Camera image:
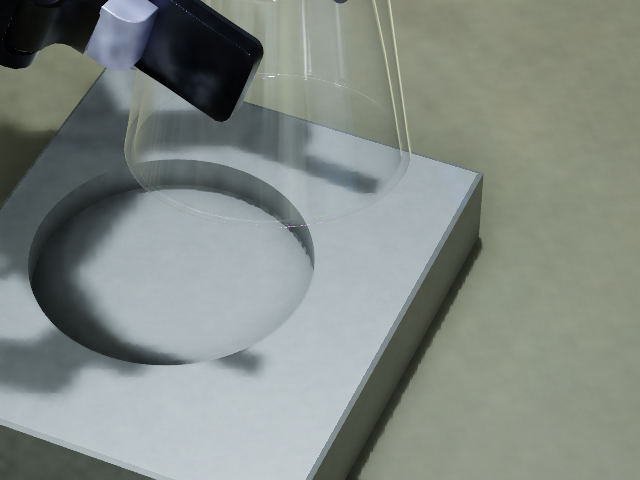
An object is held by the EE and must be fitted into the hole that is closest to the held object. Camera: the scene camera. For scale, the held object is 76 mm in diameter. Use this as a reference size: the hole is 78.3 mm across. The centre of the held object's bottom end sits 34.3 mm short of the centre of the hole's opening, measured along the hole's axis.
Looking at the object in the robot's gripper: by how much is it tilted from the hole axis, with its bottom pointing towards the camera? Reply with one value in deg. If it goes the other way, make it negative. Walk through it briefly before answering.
Bottom at [268, 148]
30 mm back along its center line: [269, 50]
If it were straight, that would be at [266, 63]
The difference has a component of 14.6 px farther from the camera
At about 2.56 px/mm, that's 14.6 / 2.56 = 5.7 mm
Its upper end leans asin(5.7 / 30) = 11° that way, so its bottom points closer to the camera
So: +11
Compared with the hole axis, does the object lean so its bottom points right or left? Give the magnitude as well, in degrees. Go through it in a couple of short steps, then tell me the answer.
Bottom at [268, 148]
30 mm back along its center line: [269, 50]
If it were straight, that would be at [266, 63]
The difference has a component of 3.1 px right
At about 3.88 px/mm, that's 3.1 / 3.88 = 0.8 mm
Its upper end leans asin(0.8 / 30) = 2° that way, so its bottom points left
So: Left, 2°
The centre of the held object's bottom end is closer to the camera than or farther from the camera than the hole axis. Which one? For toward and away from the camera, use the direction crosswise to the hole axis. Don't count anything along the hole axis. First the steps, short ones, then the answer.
Bottom at [268, 148], hole at [171, 258]
Gap along the axis ≈ 34.3 mm
Pushed straight in, it lands at [269, 239]
Its miss has a component of 15.3 px farther from the camera
Scale that way ≈ 2.6 px/mm
Offset = 15.3 / 2.6 = 5.9 mm
So: Farther
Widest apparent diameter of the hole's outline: 287 px
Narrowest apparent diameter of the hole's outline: 205 px
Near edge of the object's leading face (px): [274, 229]
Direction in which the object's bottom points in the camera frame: [-0.02, 0.82, 0.57]
